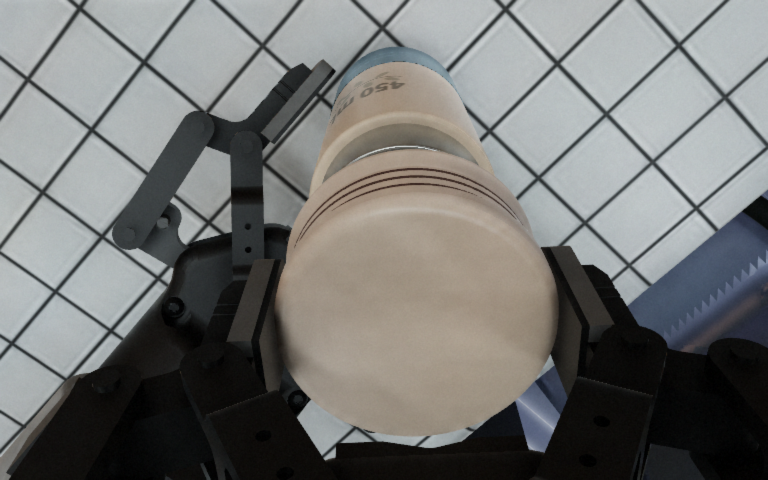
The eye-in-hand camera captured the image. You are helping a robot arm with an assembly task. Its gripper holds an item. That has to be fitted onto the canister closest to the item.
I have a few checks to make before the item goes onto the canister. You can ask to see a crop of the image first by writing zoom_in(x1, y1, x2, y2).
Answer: zoom_in(240, 70, 630, 460)
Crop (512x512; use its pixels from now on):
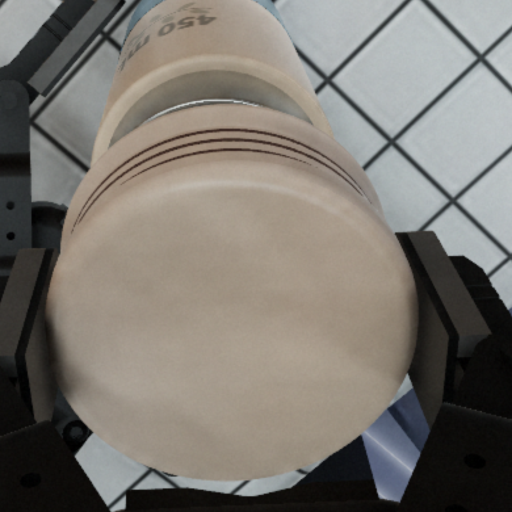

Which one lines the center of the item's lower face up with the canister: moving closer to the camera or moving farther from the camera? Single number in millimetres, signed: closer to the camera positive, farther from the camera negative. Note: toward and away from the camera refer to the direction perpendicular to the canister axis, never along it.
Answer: -5

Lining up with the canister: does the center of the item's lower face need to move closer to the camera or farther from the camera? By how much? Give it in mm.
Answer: 5 mm farther

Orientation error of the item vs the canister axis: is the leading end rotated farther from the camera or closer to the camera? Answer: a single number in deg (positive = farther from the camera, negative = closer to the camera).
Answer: -3

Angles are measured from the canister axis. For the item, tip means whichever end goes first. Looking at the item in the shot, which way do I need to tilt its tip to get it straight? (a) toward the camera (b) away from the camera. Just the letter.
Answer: b

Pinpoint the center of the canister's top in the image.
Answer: [217, 215]

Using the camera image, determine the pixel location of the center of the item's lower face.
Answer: [224, 257]

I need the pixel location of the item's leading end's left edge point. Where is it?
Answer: [62, 269]

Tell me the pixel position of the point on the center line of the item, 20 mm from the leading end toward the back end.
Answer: [229, 310]

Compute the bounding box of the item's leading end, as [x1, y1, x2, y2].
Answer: [61, 103, 386, 388]

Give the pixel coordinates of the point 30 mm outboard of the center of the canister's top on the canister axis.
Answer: [221, 273]

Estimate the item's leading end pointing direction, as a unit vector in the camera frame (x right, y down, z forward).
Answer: [-0.02, -0.45, 0.89]

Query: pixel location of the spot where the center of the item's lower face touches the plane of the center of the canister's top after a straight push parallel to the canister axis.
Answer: [219, 197]
